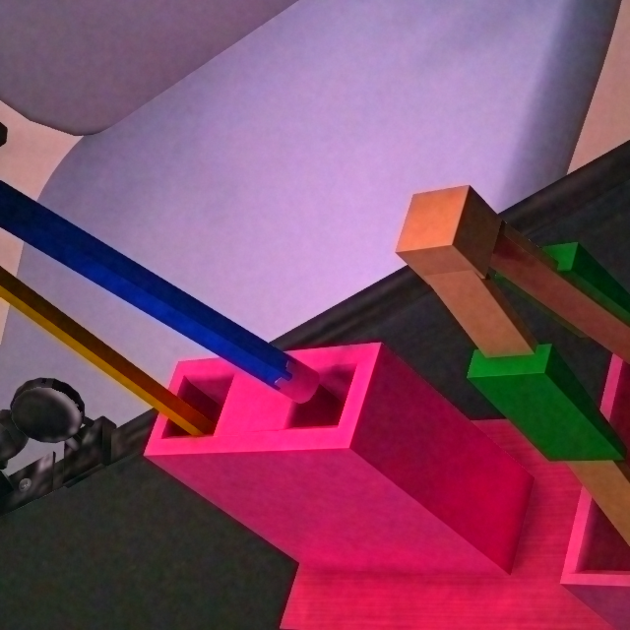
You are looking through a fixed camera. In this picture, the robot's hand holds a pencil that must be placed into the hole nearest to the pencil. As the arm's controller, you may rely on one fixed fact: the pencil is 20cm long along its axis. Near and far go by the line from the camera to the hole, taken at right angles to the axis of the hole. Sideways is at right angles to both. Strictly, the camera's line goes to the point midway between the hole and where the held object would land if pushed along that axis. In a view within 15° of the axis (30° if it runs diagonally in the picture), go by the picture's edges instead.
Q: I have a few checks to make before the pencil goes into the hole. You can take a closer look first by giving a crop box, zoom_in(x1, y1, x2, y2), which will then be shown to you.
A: zoom_in(230, 270, 420, 460)
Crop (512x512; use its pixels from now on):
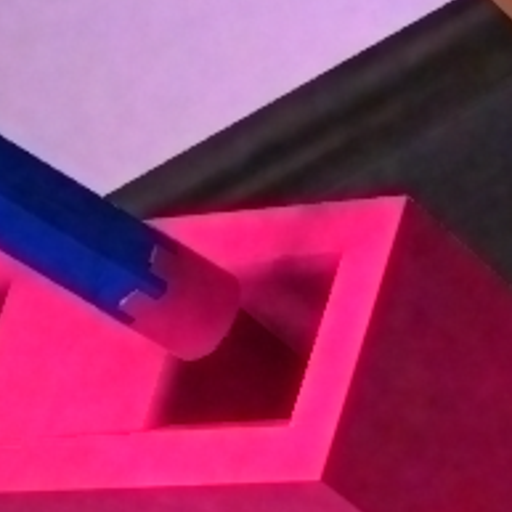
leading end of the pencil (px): (212, 319)
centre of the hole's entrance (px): (241, 342)
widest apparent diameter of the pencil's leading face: 99 px
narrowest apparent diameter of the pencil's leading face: 53 px
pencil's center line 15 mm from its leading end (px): (108, 257)
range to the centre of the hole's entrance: 43.9 cm
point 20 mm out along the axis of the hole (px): (126, 249)
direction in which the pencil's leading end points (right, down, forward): [0.72, 0.46, 0.52]
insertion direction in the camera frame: [0.60, 0.51, 0.62]
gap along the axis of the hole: 5 mm
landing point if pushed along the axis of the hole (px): (241, 342)
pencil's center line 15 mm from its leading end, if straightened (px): (126, 249)
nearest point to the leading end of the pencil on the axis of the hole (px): (213, 319)

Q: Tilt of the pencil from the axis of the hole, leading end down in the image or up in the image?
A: up

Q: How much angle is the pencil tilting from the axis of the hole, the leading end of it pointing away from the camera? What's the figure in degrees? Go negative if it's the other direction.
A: -7

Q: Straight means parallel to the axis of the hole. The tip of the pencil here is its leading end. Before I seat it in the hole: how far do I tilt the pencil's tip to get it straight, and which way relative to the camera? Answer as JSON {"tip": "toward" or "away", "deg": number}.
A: {"tip": "away", "deg": 7}
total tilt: 10°
